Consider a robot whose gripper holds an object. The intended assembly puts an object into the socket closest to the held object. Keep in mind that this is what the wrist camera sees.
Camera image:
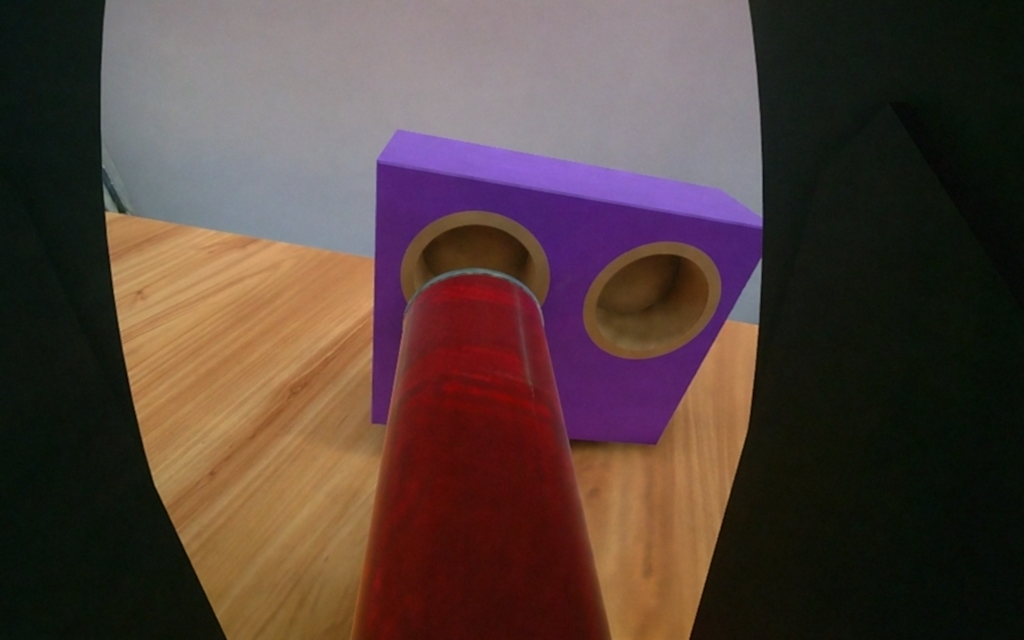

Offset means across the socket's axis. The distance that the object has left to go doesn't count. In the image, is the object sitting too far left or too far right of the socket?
Left
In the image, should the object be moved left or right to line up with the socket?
Right
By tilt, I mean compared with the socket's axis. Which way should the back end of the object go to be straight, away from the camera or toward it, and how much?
Toward the camera, 4.0 degrees.
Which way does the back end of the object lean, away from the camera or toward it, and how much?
Away from the camera, 4.0 degrees.
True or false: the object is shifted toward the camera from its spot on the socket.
False
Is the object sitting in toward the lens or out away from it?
out
